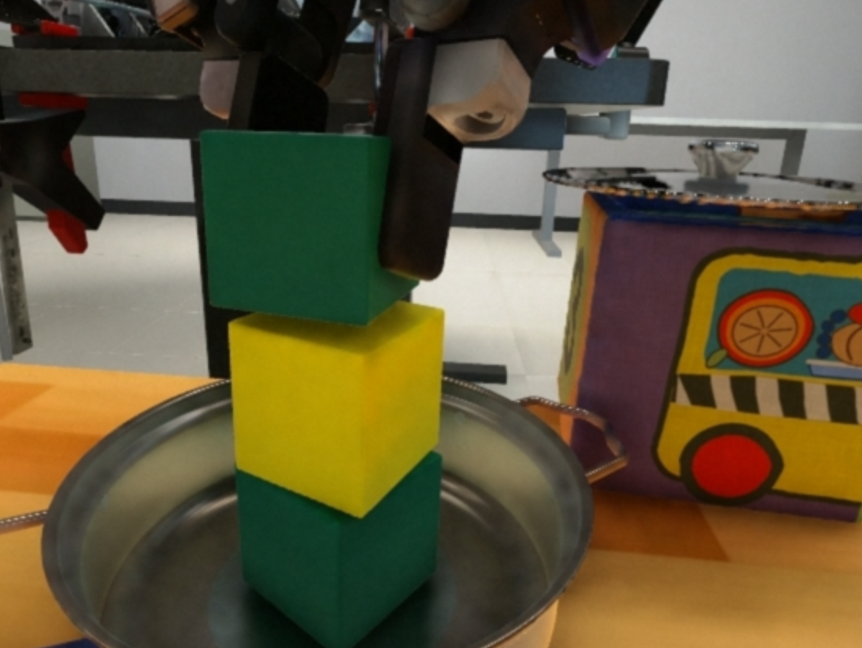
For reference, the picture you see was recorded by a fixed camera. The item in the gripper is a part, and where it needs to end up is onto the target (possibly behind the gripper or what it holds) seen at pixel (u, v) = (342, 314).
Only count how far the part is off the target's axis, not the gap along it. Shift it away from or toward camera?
Toward
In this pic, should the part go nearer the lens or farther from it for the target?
Nearer
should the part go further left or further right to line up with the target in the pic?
further right
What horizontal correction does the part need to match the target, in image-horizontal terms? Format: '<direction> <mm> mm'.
right 3.4 mm
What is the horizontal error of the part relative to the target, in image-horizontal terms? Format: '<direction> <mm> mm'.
left 3.4 mm
